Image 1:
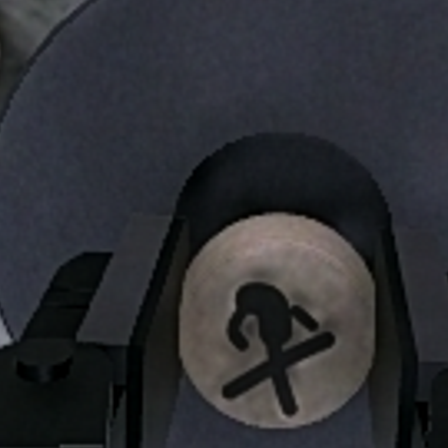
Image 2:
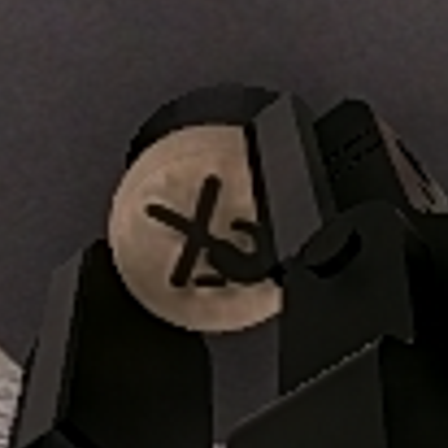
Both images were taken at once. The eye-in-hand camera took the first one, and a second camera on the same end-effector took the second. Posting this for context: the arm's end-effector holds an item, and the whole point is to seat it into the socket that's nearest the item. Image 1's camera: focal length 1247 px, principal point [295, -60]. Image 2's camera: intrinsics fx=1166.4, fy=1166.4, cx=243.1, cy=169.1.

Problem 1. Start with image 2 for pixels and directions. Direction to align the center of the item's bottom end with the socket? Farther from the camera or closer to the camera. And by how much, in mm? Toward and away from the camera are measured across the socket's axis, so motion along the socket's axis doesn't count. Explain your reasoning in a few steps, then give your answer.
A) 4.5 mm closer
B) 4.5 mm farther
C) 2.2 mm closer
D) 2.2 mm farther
Image 2: leading end at [213, 208], socket at [231, 190]
Image 1: leading end at [279, 300], socket at [282, 235]
Let g be the gap along the axis, d the offset away from image 2's camera, and s the offset to the right in image 2
s ≈ -2.3 mm
In image 2 it looks 2.3 mm out along the axis: 0.38 g + 0.92 d + 0.02 s = 2.3
In image 1 it looks 7.9 mm out along the axis: 0.44 g - 0.71 d - 0.55 s = 7.9
Solving: g = 11.5 mm, d = -2.2 mm
Answer: D
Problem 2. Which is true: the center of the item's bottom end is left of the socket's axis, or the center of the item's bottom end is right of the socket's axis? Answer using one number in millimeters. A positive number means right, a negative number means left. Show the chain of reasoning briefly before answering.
Leading end at [213, 208], socket at [231, 190]
Gap along the axis ≈ 11.5 mm
Pushed straight in, it lands at [214, 174]
Its miss has a component of 17.3 px left
Scale that way ≈ 7.42 px/mm
Offset = 17.3 / 7.42 = 2.3 mm
Answer: -2.3
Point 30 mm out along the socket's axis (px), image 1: [269, 355]
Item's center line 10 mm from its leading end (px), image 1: [276, 336]
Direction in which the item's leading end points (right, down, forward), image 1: [0.02, -0.14, 0.99]
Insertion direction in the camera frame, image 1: [0.04, -0.22, 0.98]
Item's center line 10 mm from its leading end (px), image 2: [215, 247]
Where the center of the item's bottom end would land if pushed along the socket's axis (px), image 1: [283, 257]
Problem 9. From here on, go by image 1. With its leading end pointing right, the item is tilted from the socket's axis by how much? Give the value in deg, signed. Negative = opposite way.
-1
